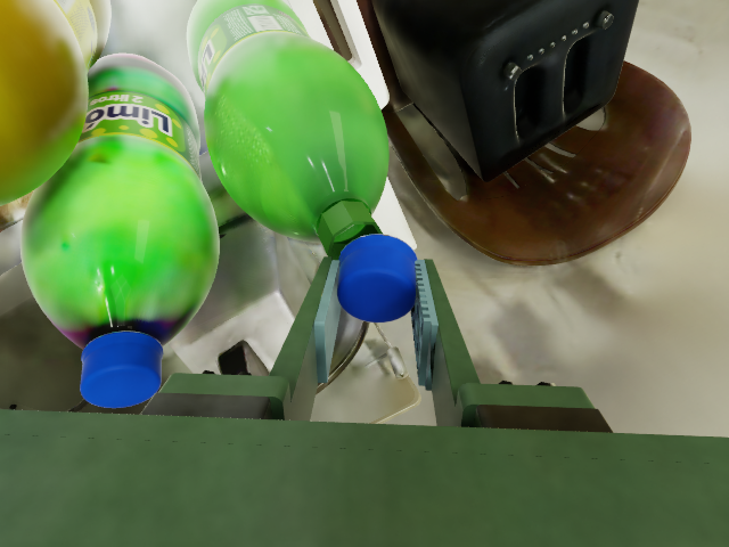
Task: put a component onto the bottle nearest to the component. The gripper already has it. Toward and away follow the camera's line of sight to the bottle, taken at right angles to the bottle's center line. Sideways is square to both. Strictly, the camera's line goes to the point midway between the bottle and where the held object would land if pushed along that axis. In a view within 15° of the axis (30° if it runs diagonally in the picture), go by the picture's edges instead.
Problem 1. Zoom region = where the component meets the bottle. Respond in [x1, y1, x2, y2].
[290, 180, 450, 340]
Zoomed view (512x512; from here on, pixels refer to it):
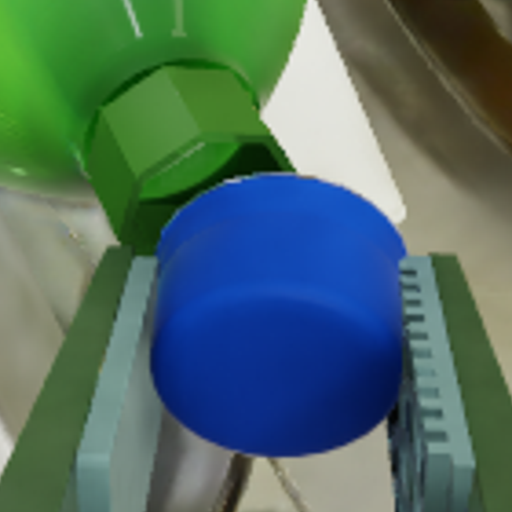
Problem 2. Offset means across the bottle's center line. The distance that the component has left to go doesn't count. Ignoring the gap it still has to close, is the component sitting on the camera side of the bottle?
No
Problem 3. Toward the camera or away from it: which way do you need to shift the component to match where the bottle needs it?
Toward
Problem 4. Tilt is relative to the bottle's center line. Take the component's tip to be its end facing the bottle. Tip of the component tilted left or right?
Right
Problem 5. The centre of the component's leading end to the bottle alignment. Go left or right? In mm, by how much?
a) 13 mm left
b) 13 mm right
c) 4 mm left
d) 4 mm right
c
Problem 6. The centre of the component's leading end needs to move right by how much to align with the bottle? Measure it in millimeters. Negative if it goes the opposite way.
-4
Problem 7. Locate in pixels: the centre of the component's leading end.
(281, 272)
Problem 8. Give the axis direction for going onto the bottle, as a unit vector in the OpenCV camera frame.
[-0.35, -0.65, 0.67]
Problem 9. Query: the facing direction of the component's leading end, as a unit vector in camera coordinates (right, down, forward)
[0.05, -0.70, 0.71]
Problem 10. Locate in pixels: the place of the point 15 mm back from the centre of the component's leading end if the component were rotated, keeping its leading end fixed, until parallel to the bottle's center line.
(330, 355)
